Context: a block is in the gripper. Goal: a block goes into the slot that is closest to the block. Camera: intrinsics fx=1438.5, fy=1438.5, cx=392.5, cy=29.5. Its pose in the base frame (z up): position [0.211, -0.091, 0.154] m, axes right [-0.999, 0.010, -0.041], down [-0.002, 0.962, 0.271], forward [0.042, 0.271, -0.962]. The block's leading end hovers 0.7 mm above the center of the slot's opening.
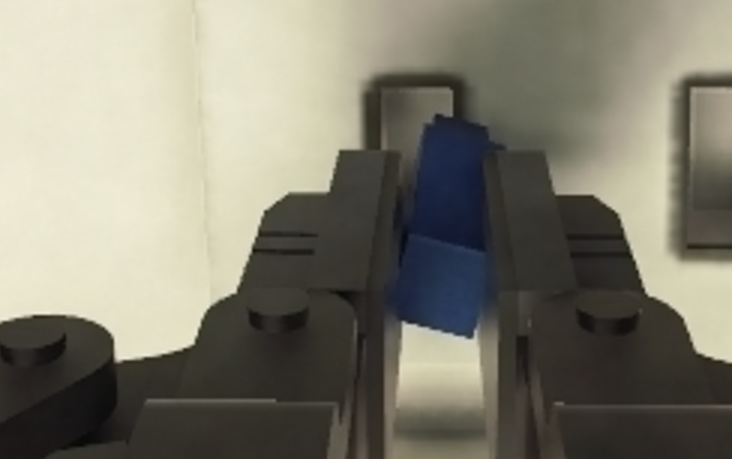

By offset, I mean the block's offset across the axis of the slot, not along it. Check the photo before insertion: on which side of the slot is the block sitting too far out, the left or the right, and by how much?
The right, 3.0 mm
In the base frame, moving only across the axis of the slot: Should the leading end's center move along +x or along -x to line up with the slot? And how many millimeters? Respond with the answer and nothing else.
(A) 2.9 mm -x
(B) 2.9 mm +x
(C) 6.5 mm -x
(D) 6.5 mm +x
B
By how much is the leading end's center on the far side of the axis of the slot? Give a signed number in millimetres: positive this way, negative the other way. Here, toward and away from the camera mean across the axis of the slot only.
+1.9
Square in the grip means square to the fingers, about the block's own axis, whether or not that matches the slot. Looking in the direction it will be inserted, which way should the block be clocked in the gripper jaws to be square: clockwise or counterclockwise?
Counterclockwise
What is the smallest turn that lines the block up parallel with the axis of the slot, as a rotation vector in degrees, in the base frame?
[-1, 0, 0]
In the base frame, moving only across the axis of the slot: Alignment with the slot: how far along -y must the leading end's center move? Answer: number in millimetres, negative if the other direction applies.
+2.1
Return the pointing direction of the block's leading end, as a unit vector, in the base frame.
[0.01, 0.01, -1.00]
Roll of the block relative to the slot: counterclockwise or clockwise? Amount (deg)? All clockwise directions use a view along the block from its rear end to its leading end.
13.6 deg clockwise
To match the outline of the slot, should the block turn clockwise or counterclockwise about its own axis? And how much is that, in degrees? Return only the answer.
13.6 deg counterclockwise
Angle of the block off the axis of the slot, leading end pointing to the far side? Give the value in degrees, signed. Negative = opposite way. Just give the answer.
+0.6
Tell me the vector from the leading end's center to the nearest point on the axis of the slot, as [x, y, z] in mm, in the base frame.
[2.9, -2.1, 0.0]
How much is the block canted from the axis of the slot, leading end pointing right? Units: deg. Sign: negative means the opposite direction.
-0.3
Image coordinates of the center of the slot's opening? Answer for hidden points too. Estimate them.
(418, 170)
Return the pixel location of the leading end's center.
(443, 189)
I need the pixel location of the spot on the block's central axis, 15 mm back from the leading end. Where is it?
(443, 241)
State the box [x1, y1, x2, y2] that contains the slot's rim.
[380, 90, 455, 248]
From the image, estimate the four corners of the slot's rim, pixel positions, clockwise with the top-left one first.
(380, 90), (455, 90), (455, 248), (382, 247)
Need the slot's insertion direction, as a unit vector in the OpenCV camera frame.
[0.04, -0.27, 0.96]
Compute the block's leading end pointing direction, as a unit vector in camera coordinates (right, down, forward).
[0.03, -0.26, 0.96]
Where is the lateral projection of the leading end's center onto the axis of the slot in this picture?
(418, 172)
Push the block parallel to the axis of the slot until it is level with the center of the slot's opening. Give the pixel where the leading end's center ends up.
(443, 187)
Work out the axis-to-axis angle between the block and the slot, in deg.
0.7
